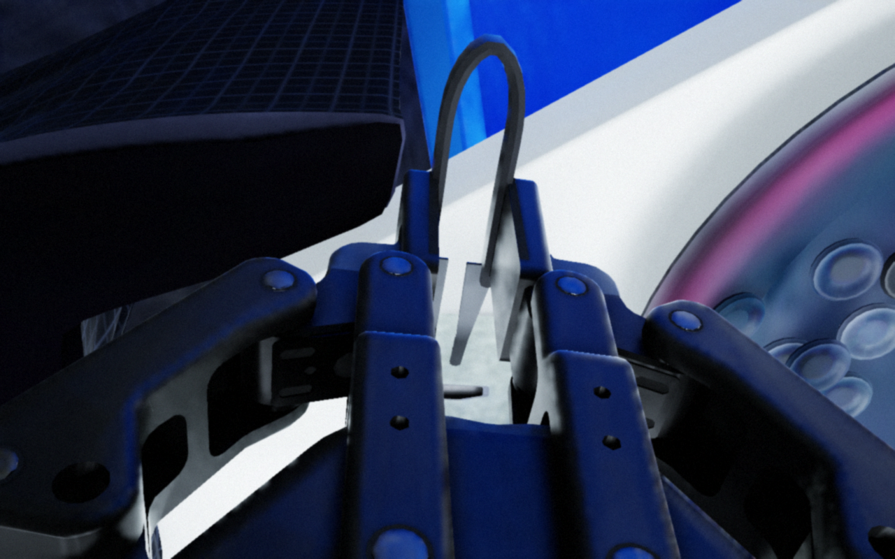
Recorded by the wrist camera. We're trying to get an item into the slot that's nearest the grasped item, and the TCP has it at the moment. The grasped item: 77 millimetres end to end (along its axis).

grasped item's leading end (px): (440, 362)
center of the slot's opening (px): (448, 392)
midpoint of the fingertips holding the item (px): (464, 211)
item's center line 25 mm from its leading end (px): (455, 272)
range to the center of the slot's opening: 19.9 cm
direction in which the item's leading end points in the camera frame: [-0.14, 0.87, 0.48]
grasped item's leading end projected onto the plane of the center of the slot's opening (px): (440, 395)
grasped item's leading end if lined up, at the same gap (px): (448, 359)

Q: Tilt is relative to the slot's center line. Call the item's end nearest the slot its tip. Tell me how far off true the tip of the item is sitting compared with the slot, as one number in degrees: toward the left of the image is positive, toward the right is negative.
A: 7°

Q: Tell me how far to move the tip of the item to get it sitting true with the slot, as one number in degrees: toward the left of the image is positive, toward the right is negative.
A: -7°

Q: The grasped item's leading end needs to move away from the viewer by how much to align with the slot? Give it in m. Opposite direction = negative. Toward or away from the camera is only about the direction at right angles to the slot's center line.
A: 0.0014

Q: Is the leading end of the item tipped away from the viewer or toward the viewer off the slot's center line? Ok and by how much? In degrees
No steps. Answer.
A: 3° toward

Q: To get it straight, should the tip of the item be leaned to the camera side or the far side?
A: Lean it 3° to the far side.
